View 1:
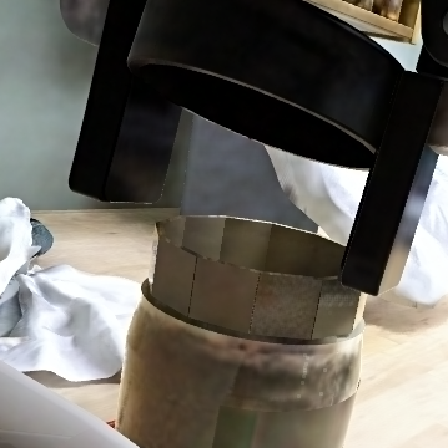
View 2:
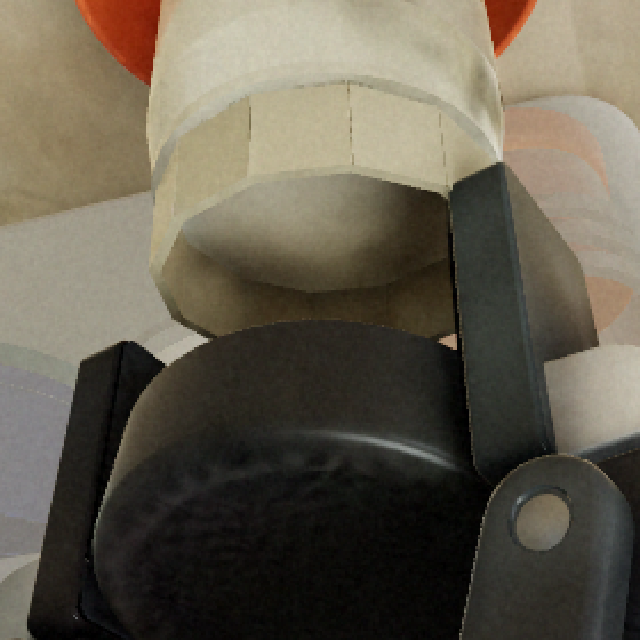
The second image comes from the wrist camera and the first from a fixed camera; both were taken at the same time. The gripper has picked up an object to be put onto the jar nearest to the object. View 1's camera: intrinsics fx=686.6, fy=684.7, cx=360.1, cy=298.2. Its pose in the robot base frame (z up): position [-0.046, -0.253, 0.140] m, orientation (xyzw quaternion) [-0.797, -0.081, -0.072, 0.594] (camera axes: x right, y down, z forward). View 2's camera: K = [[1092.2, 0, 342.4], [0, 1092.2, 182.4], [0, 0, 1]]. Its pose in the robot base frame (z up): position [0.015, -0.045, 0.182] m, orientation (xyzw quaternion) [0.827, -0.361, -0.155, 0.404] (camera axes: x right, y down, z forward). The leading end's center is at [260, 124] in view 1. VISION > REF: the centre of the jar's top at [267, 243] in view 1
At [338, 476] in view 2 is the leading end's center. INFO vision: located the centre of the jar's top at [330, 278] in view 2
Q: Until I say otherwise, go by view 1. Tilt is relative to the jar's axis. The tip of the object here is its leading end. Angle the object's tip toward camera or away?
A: away

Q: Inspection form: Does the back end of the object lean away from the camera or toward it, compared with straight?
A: The back end leans 13.6° away from the camera.

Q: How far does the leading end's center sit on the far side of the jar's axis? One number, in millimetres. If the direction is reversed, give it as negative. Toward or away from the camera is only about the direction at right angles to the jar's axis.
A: -4

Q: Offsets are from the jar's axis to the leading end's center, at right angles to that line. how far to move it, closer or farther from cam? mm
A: farther, 4 mm

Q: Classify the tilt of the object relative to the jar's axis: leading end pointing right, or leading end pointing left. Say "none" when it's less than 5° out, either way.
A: Left

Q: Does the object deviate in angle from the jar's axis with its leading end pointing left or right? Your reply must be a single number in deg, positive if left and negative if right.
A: 8.6
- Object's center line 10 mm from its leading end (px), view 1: [278, 71]
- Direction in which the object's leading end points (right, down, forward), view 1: [-0.32, 0.95, 0.03]
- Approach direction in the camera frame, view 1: [-0.21, 0.94, 0.28]
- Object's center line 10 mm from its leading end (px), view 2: [331, 553]
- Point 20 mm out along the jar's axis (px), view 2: [335, 431]
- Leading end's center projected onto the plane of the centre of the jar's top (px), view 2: [332, 306]
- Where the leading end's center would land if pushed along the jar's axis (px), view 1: [240, 243]

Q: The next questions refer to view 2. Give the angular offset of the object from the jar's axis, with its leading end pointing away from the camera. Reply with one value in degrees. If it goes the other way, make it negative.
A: 15.0

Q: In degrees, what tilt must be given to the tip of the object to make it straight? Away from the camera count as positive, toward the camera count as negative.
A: -15.0°
